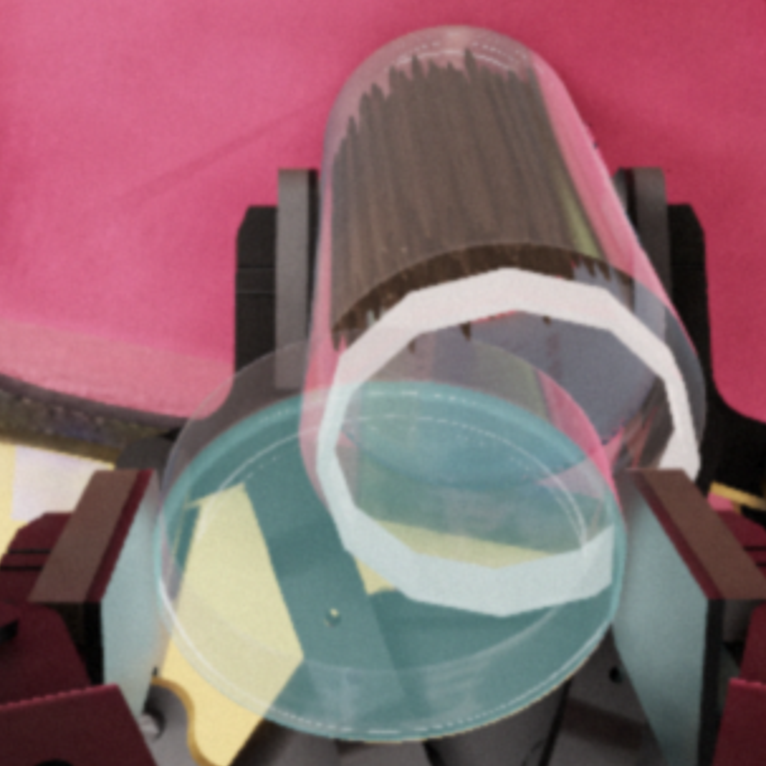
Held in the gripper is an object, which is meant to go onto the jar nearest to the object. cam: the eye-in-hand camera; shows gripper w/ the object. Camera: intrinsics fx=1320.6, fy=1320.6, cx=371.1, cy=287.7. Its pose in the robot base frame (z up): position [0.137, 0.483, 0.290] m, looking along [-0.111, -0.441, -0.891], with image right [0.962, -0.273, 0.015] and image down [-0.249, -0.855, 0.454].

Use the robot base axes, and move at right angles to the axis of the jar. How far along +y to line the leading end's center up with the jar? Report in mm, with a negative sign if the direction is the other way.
-3

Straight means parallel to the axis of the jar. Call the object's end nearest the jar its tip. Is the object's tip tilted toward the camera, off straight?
Yes.

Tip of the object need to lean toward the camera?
No

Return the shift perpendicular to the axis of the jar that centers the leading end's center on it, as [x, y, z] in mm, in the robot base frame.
[15.3, -3.3, 0.0]

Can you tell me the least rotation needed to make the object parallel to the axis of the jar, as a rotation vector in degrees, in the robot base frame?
[-4, 1, 0]

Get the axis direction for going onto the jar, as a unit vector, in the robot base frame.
[0.00, 0.00, -1.00]
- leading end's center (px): [386, 513]
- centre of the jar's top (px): [508, 468]
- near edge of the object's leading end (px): [359, 325]
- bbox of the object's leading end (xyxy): [160, 324, 610, 672]
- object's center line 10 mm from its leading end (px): [389, 570]
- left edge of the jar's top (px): [320, 489]
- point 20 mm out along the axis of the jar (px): [527, 570]
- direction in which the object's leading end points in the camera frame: [-0.02, -0.52, 0.86]
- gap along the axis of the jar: 8 mm
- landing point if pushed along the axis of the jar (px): [385, 476]
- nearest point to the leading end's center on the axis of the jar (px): [515, 505]
